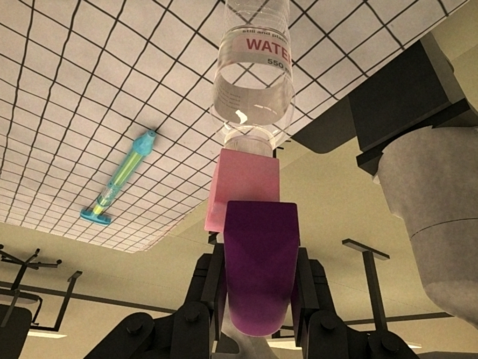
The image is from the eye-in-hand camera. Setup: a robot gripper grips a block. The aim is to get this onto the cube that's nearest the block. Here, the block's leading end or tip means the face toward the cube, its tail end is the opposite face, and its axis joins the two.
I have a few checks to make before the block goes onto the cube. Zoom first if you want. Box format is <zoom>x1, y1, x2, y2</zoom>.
<zoom>170, 169, 360, 359</zoom>
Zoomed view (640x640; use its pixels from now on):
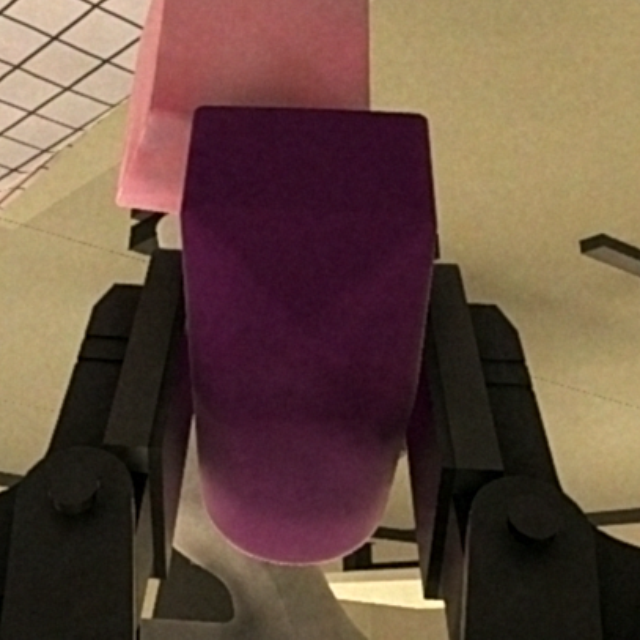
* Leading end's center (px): (302, 241)
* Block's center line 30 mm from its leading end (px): (296, 434)
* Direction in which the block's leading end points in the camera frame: [0.08, -0.70, 0.71]
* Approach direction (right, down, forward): [0.06, -0.84, 0.54]
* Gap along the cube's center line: 9.6 mm
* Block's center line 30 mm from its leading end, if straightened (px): (298, 450)
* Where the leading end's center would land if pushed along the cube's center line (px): (303, 183)
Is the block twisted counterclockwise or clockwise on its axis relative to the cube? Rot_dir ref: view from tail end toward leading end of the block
Counterclockwise
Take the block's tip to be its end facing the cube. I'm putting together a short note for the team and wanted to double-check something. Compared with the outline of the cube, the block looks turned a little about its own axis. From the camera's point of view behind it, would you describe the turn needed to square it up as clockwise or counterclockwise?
Clockwise
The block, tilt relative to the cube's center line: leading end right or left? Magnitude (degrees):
Right, 1.1 deg
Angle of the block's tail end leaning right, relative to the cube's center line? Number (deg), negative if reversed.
-1.1
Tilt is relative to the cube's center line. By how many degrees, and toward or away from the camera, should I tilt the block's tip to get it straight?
12.6 degrees, toward the camera.
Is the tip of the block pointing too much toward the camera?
No
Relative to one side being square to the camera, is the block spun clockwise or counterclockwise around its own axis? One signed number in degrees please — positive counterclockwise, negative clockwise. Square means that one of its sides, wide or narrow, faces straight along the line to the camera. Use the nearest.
-0.9
